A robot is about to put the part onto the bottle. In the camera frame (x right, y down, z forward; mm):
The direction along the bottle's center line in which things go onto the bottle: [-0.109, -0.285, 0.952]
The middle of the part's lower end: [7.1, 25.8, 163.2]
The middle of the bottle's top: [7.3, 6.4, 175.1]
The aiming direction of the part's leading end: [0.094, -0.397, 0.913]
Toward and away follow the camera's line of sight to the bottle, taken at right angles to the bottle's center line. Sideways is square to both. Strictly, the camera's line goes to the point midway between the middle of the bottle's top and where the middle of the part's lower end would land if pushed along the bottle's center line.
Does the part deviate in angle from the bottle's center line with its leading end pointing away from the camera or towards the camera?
towards
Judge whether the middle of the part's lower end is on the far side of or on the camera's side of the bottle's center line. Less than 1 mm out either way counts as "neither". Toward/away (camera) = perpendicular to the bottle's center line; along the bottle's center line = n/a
far side
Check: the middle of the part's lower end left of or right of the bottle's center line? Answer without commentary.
left
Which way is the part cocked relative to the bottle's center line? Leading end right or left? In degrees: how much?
right, 13°
